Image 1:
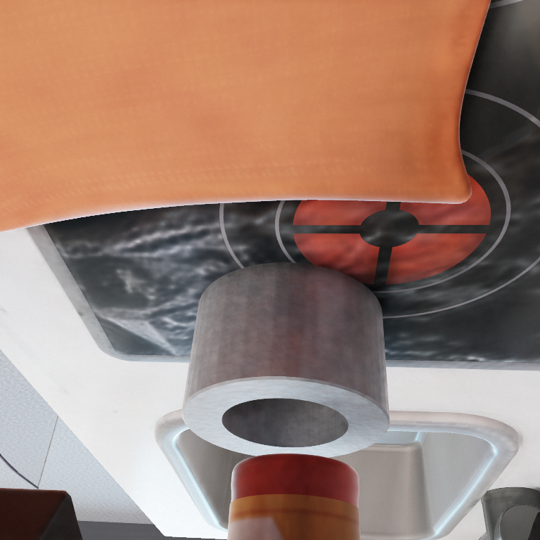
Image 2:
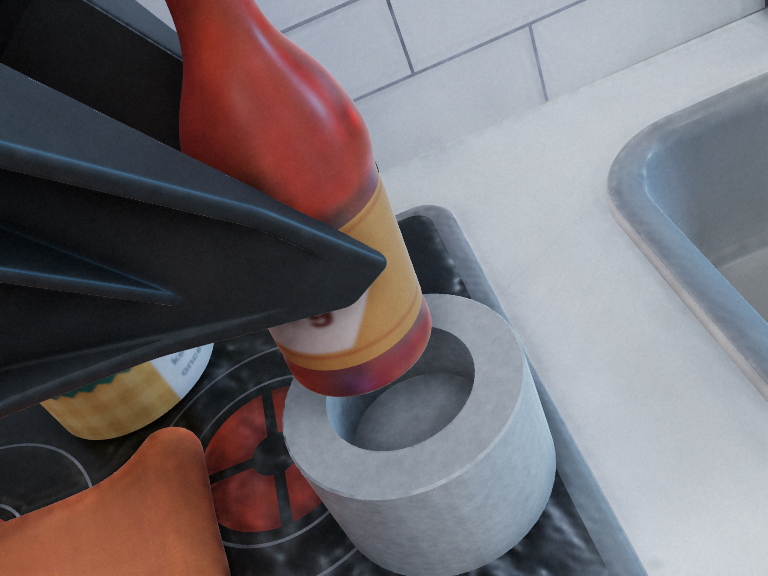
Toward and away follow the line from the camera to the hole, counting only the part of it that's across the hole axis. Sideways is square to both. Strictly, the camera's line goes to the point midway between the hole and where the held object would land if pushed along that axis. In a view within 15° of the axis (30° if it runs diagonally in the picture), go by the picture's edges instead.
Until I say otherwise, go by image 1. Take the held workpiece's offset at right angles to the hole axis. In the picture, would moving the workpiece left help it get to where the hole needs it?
Yes
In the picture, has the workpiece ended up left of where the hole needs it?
No
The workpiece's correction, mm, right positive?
-3.5 mm
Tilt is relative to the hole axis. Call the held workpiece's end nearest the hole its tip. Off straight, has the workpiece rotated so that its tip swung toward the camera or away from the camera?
Toward the camera
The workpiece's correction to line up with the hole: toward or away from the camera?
Away
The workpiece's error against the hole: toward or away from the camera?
Toward
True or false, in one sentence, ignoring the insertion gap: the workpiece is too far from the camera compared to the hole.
False, it is not too far from the camera.
